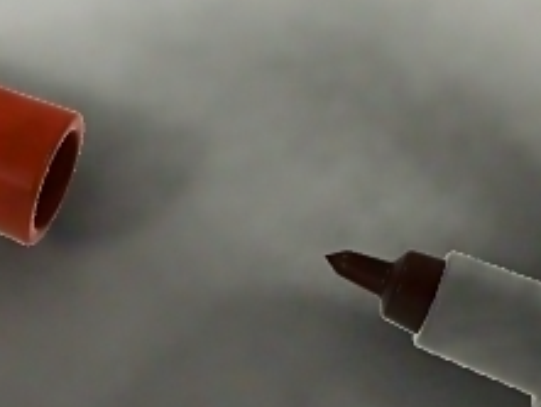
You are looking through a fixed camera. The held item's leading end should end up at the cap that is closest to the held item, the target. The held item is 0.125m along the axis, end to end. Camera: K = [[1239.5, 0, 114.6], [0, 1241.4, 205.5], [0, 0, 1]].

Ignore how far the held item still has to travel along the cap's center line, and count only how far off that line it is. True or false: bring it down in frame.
True

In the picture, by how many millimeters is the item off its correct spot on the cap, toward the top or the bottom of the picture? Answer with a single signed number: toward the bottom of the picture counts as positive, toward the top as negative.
-2.9 mm

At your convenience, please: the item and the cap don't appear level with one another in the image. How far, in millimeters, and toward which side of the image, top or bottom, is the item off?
Toward the top, 2.9 mm

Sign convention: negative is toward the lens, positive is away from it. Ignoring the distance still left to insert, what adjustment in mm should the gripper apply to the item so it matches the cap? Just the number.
3.4

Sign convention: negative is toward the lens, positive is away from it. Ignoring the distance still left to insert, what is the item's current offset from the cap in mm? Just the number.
-3.4

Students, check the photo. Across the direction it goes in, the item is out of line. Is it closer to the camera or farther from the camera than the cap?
Closer
